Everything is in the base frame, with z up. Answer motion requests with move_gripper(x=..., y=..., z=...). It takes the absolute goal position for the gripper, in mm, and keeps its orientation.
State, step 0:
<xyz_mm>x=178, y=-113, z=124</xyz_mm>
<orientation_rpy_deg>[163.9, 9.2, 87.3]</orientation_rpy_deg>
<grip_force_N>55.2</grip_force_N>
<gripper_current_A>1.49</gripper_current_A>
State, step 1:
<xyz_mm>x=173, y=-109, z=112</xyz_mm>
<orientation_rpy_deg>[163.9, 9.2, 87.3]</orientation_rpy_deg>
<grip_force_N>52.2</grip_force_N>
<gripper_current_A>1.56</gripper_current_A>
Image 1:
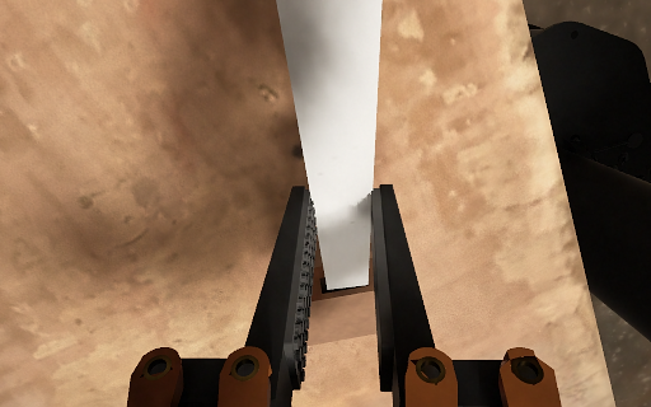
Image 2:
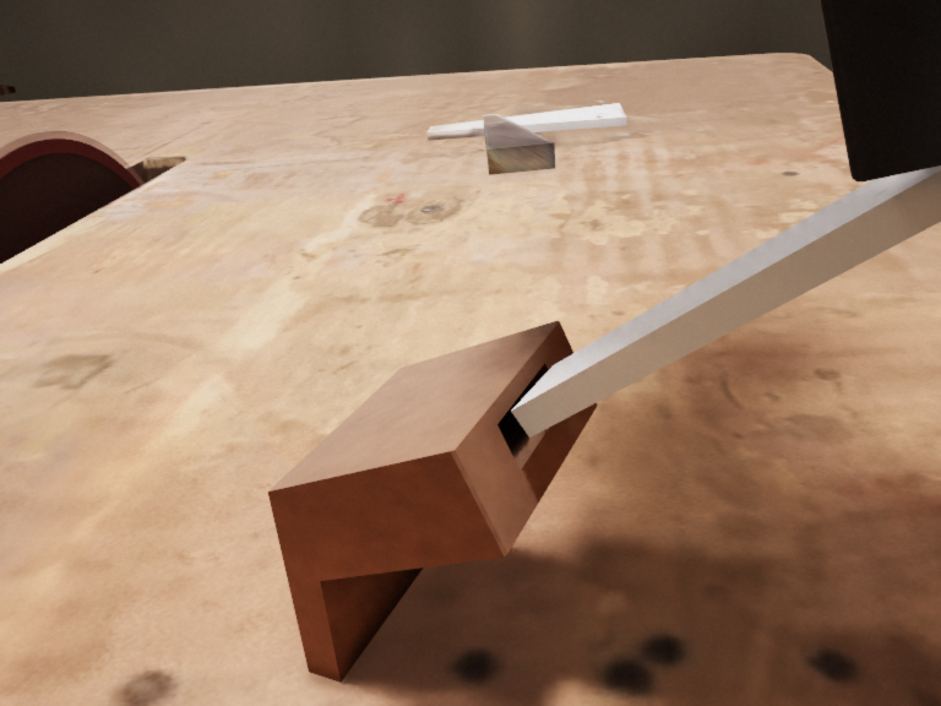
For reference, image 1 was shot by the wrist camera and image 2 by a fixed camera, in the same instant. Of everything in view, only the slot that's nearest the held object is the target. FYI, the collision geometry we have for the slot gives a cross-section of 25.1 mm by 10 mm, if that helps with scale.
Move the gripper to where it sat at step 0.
move_gripper(x=178, y=-113, z=124)
